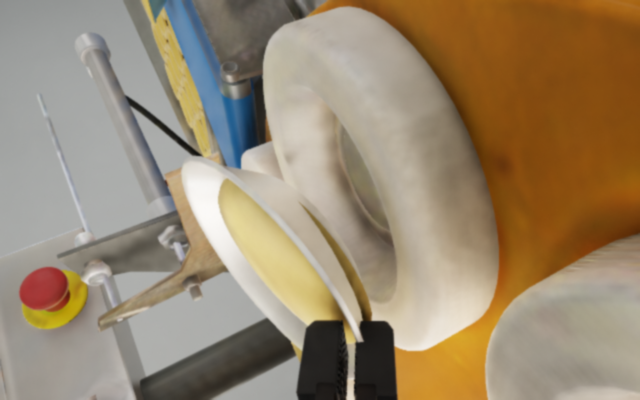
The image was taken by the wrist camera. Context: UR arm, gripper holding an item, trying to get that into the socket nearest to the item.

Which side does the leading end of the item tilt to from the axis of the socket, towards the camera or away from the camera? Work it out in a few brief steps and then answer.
Leading end at (303, 241)
10 mm back along its center line: (277, 262)
If it were straight, that would be at (272, 255)
The difference has a component of 0.8 px towards the camera
At about 0.57 px/mm, that's 0.8 / 0.57 = 1.4 mm
Its rear end leans asin(1.4 / 10) = 8° that way, so its leading end points away from the camera
Answer: away
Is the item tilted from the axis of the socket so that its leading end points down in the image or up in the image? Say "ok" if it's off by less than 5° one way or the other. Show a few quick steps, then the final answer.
Leading end at (303, 241)
10 mm back along its center line: (277, 262)
If it were straight, that would be at (272, 255)
The difference has a component of 9.0 px down in the image
At about 3.55 px/mm, that's 9.0 / 3.55 = 2.5 mm
Its rear end leans asin(2.5 / 10) = 14° that way, so its leading end points up in the image
Answer: up
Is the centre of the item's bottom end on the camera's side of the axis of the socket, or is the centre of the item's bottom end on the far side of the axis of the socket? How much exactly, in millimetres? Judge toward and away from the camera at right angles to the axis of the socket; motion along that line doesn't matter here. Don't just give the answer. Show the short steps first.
Leading end at (303, 241), socket at (332, 198)
Gap along the axis ≈ 15.1 mm
Pushed straight in, it lands at (349, 221)
Its miss has a component of 5.8 px towards the camera
Scale that way ≈ 1.04 px/mm
Offset = 5.8 / 1.04 = 5.6 mm
Answer: camera's side, 5.6 mm
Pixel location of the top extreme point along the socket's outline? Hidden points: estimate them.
(288, 94)
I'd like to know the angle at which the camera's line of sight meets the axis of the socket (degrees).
72°
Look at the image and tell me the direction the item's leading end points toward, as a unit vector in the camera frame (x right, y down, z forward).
[0.71, -0.56, 0.41]
